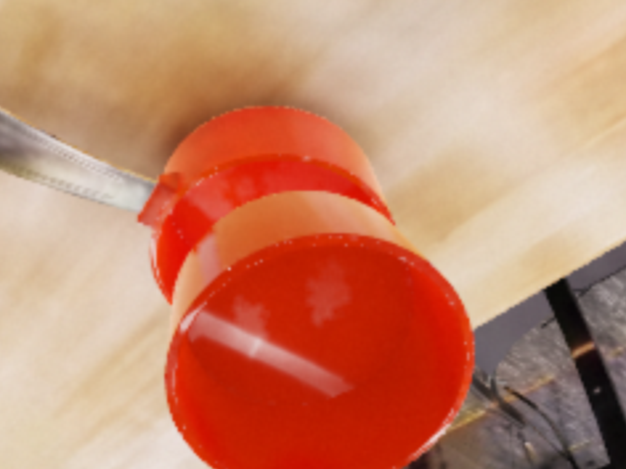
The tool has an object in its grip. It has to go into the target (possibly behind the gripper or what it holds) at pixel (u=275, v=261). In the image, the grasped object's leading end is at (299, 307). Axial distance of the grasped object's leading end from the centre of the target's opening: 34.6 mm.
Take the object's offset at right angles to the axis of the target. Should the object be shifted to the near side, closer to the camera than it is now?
No
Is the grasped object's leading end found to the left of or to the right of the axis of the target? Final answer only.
Right
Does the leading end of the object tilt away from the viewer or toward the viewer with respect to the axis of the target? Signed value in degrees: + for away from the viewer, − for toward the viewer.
15
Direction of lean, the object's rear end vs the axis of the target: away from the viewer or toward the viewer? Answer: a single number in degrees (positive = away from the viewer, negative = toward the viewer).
-15
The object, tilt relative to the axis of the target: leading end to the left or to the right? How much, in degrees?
Left, 6°
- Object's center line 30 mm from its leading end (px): (324, 377)
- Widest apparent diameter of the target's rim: 235 px
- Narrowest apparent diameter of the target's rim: 180 px
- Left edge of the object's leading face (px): (175, 325)
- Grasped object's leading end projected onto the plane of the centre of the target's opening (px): (289, 223)
